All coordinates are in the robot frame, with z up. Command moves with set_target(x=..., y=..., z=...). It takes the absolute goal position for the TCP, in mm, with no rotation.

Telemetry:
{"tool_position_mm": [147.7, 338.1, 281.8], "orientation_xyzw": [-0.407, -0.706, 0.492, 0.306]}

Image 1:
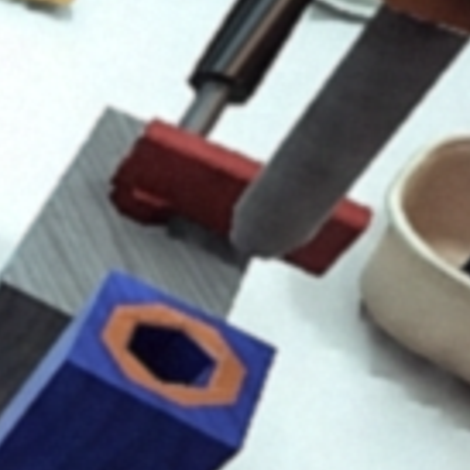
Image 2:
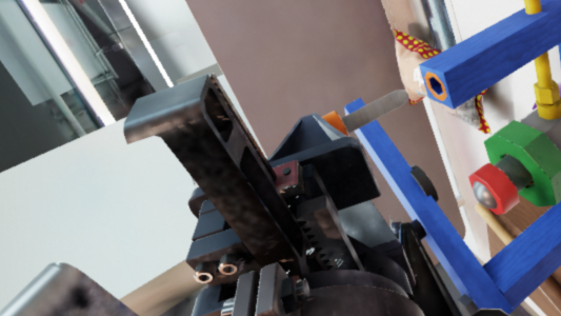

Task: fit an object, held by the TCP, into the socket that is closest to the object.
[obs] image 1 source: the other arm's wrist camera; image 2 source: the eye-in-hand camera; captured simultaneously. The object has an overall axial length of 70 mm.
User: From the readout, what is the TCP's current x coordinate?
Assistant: 147.7
